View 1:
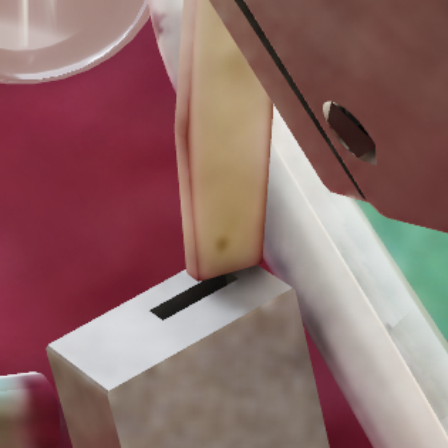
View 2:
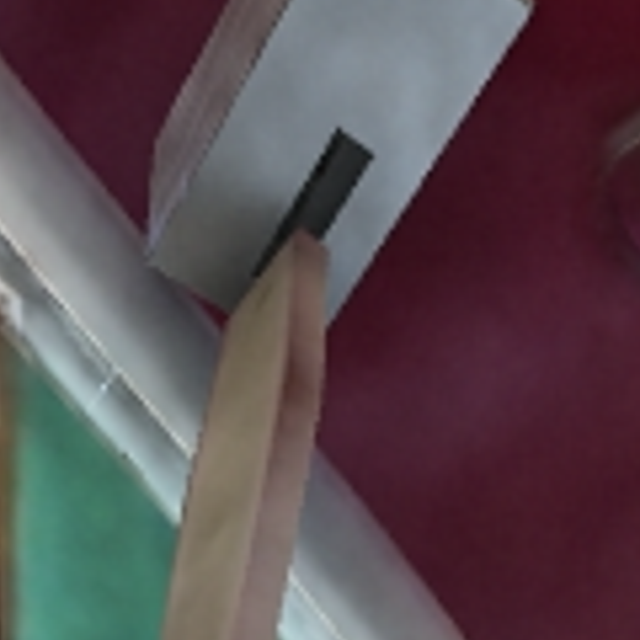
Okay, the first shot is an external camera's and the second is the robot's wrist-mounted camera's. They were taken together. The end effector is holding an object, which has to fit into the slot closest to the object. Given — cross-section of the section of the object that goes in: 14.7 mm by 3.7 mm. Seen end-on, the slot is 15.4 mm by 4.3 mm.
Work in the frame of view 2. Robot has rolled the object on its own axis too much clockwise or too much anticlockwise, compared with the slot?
clockwise

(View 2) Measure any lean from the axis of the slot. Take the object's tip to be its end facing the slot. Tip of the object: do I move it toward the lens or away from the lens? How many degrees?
Away from the lens, 10°

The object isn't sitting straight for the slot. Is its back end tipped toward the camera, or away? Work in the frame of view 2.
Away

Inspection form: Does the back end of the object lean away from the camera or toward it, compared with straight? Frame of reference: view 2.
The back end leans 10° away from the camera.

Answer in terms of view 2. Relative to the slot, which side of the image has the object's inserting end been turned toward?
Right

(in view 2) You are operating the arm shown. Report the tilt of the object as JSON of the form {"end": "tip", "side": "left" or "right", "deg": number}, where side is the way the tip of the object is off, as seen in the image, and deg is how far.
{"end": "tip", "side": "right", "deg": 9}

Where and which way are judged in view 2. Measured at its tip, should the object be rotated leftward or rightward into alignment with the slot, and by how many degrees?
Leftward, 9°

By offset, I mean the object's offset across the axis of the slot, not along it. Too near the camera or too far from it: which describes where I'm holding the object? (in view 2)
Too far from it.

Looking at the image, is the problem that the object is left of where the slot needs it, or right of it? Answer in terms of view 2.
It's left of it.
